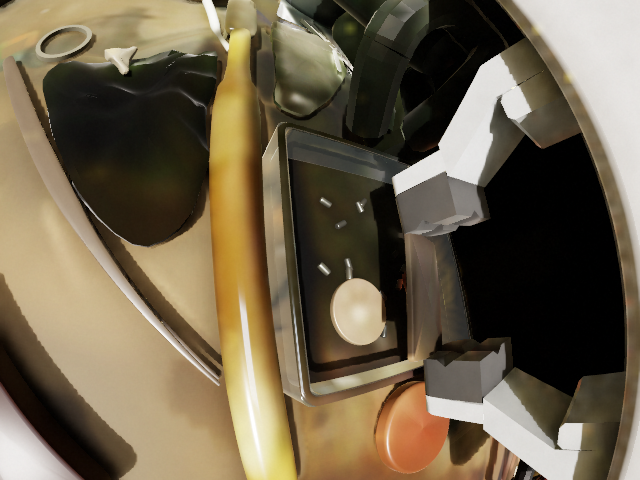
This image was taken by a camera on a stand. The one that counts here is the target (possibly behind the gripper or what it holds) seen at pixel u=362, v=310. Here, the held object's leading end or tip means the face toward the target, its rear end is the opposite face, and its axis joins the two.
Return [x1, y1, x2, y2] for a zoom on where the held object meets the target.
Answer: [300, 220, 520, 440]
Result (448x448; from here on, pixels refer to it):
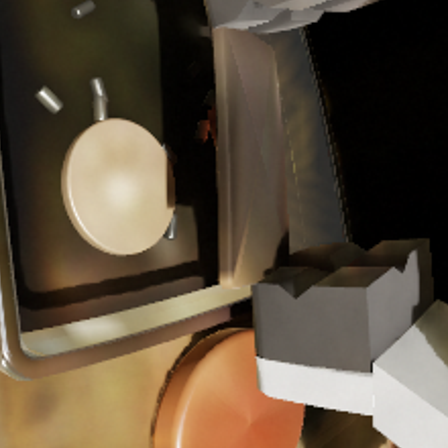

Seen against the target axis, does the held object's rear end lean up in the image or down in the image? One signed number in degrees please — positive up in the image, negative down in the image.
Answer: -6

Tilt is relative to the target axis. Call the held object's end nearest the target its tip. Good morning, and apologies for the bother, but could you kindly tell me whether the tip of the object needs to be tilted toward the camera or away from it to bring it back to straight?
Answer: Away

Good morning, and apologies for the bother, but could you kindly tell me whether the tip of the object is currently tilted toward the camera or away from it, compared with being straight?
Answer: Toward

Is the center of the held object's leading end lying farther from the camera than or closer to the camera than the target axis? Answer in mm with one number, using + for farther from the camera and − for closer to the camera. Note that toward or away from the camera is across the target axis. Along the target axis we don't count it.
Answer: 2.0

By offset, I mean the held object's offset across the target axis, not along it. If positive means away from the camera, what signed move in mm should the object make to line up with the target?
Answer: -2.0 mm

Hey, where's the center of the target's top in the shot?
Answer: (126,185)

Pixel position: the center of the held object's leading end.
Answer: (244,153)

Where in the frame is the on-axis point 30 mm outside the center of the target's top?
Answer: (299,138)

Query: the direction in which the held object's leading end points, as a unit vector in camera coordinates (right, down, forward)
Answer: [-0.69, 0.24, 0.69]

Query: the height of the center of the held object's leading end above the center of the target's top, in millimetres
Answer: 20.6

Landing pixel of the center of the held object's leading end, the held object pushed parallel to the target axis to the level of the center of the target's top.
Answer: (136,182)
